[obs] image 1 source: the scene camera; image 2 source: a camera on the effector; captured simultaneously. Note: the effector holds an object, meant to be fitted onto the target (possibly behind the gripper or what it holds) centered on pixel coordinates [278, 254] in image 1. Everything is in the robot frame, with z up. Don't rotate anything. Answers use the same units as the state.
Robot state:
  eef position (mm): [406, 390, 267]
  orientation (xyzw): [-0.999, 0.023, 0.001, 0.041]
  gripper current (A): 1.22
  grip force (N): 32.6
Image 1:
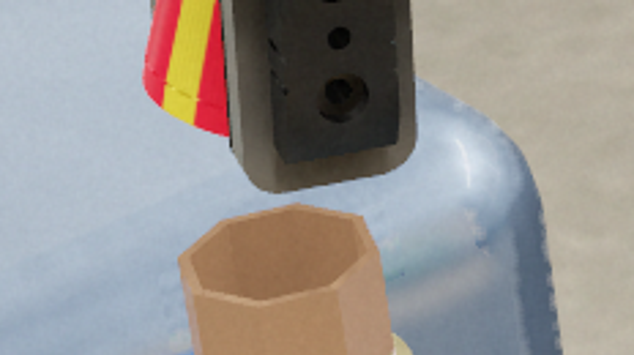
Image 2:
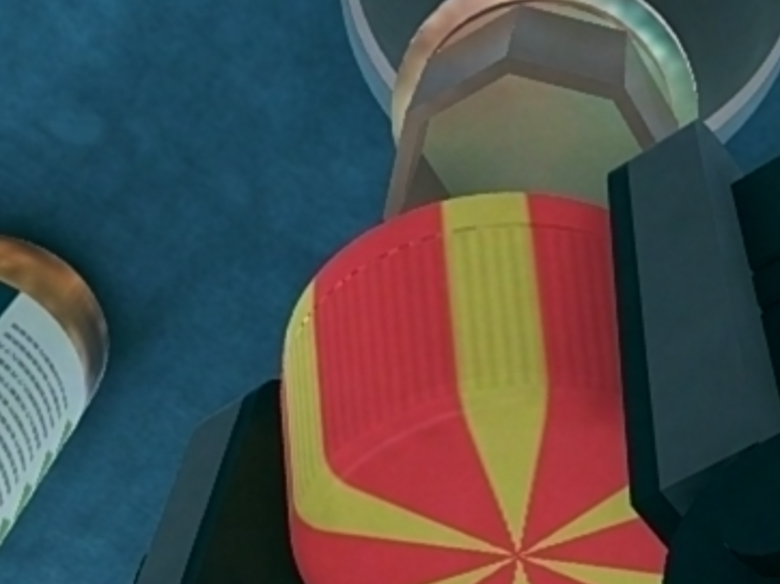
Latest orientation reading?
[-0.999, 0.023, 0.001, 0.041]
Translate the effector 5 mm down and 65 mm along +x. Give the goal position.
[471, 390, 262]
